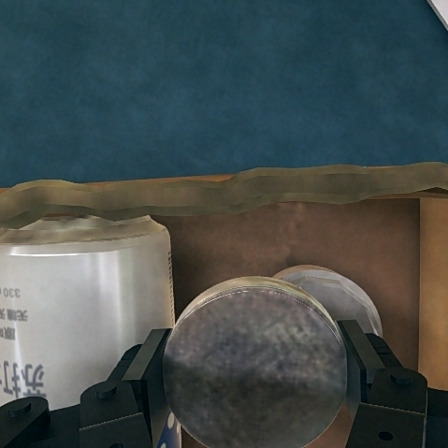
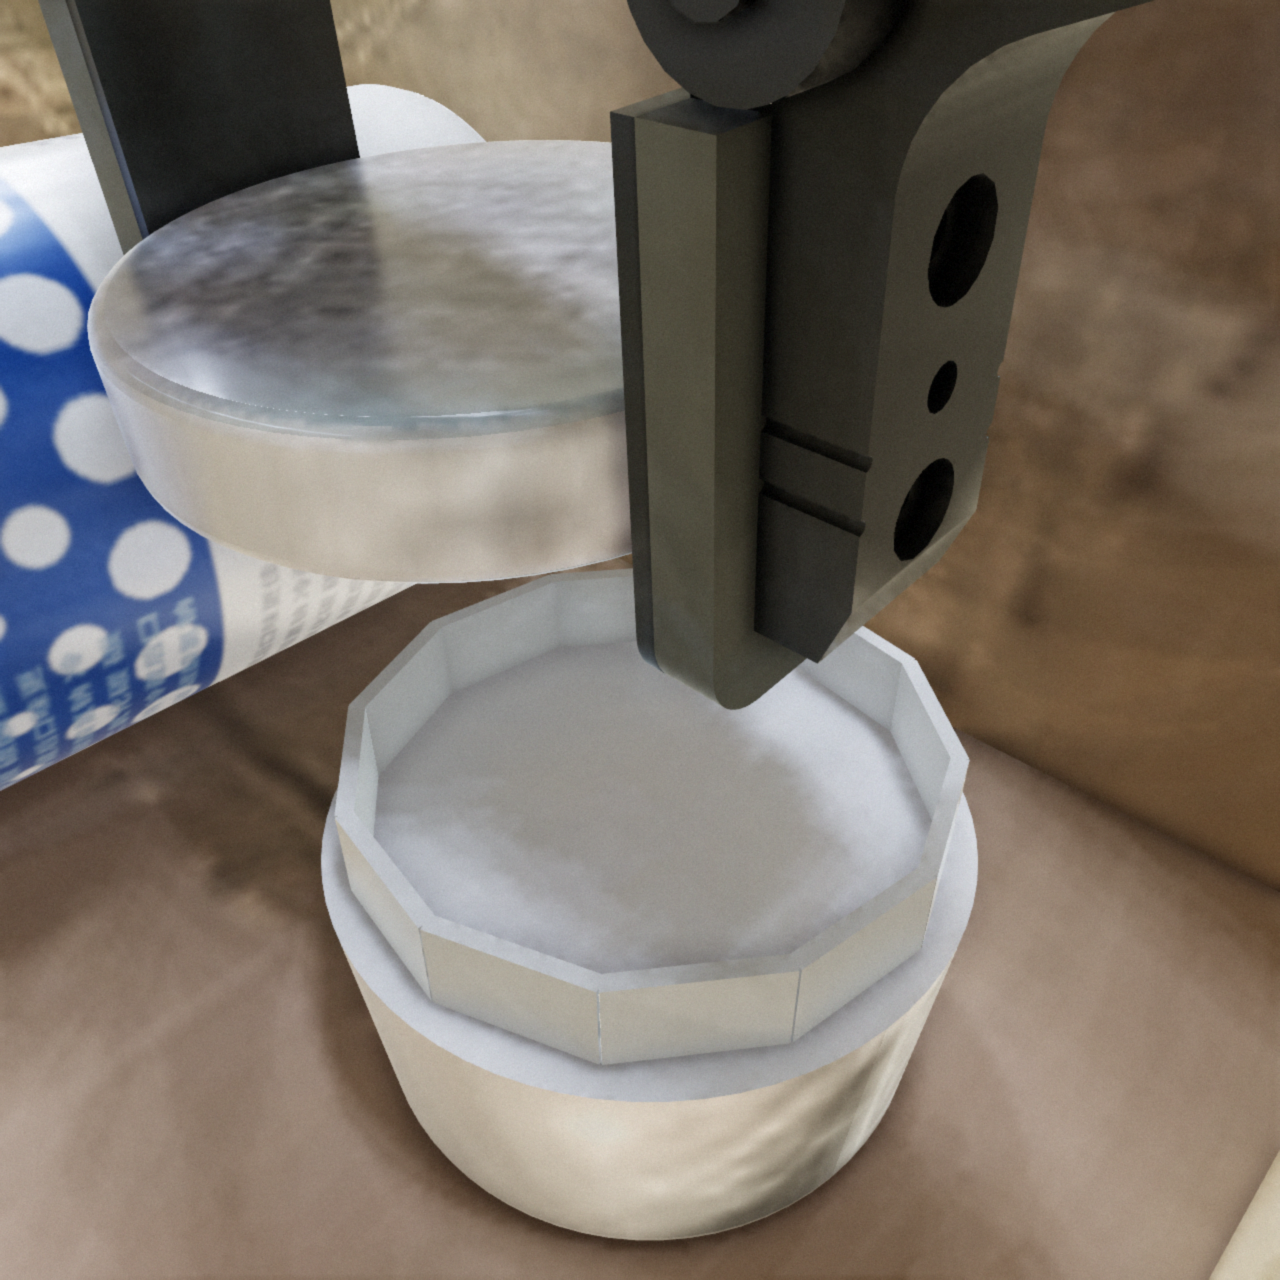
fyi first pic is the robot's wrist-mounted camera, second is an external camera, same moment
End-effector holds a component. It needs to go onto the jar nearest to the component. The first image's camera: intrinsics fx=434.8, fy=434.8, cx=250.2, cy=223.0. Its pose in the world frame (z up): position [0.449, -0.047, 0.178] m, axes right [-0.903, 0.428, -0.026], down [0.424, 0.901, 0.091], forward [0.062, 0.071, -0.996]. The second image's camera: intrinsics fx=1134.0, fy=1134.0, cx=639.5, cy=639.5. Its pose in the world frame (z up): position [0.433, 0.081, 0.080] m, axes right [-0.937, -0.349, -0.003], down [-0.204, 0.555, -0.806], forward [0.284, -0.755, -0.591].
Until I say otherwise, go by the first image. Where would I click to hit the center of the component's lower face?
[255, 358]
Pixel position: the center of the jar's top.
[315, 345]
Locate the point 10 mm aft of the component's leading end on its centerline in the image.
[255, 374]
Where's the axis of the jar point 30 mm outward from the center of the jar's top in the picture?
[327, 382]
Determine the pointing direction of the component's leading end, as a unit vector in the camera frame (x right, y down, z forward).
[0.01, -0.16, 0.99]
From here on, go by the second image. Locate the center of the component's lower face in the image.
[491, 385]
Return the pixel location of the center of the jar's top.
[650, 731]
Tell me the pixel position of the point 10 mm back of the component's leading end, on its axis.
[475, 267]
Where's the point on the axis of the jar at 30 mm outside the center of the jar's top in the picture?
[650, 380]
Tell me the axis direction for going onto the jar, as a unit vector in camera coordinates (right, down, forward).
[0.00, 0.81, 0.59]
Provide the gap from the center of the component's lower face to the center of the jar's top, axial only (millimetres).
21.6
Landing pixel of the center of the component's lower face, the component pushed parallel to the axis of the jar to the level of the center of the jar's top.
[510, 601]
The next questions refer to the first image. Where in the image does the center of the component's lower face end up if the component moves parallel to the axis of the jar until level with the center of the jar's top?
[255, 335]
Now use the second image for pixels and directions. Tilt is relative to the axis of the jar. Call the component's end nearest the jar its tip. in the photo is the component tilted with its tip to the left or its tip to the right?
right
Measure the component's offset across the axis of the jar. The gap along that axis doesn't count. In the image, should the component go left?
No
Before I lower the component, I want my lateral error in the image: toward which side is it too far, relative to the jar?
The left.
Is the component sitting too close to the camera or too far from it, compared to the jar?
Too far
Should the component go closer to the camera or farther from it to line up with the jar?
Closer
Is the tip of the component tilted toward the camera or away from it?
away
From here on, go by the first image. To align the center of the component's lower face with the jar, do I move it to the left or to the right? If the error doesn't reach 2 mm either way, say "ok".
Right
